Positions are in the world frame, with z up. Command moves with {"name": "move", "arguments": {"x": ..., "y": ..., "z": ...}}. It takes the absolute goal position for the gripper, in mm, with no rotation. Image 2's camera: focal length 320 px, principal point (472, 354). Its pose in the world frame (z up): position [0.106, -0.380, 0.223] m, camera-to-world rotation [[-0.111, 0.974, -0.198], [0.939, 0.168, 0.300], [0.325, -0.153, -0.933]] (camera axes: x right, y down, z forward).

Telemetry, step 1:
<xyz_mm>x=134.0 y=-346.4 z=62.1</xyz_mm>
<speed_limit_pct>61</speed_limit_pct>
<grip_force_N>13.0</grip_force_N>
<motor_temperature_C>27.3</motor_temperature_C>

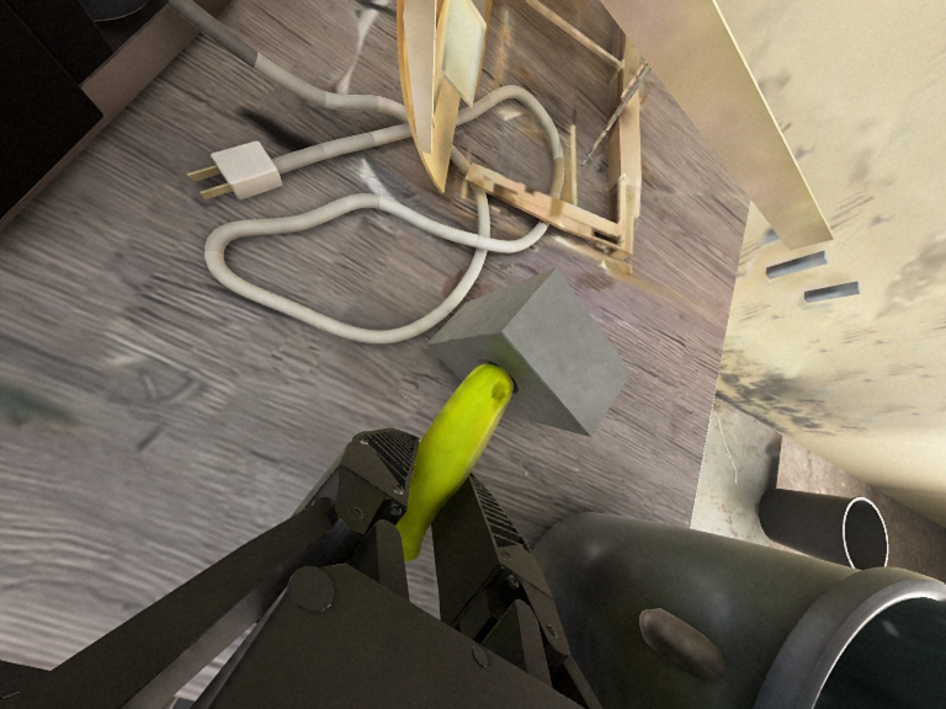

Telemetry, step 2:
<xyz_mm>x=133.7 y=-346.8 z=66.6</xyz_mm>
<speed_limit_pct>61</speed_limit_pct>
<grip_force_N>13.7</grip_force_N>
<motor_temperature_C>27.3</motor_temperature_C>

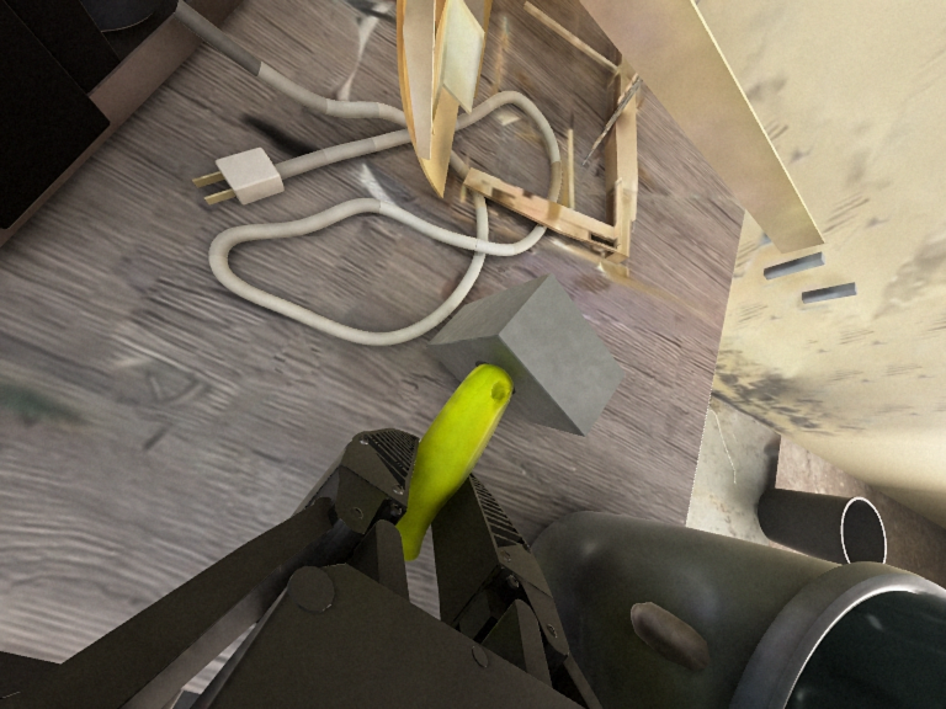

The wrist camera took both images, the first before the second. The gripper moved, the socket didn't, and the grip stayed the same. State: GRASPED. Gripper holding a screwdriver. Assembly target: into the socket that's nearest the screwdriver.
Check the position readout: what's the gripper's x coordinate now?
133.7
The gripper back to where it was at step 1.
{"name": "move", "arguments": {"x": 134.0, "y": -346.4, "z": 62.1}}
